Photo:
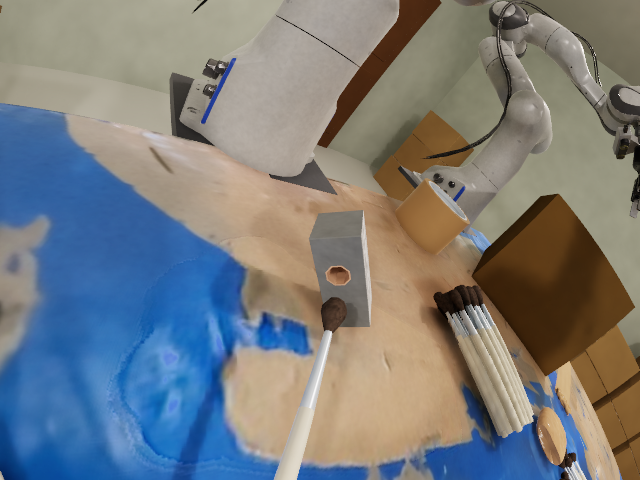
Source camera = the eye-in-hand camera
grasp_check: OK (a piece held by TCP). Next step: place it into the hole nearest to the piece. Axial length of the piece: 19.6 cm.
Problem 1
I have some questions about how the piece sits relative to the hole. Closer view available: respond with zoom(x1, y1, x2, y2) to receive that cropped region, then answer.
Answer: zoom(270, 210, 470, 410)
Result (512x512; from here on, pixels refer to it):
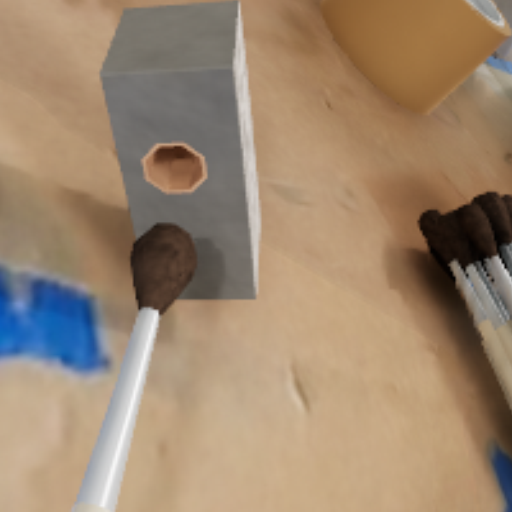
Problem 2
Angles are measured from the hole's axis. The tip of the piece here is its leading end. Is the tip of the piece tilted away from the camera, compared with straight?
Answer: No
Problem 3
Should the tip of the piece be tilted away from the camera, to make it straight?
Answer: Yes
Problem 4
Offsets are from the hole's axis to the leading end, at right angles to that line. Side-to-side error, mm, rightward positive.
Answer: 1.7 mm
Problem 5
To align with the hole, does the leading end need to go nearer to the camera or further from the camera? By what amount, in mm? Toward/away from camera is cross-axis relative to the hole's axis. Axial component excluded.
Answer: further, 8.1 mm
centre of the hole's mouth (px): [174, 168]
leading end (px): [170, 233]
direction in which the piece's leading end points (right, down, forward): [0.23, -0.57, 0.79]
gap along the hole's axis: 29.9 mm
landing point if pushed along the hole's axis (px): [186, 142]
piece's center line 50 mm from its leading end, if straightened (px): [128, 459]
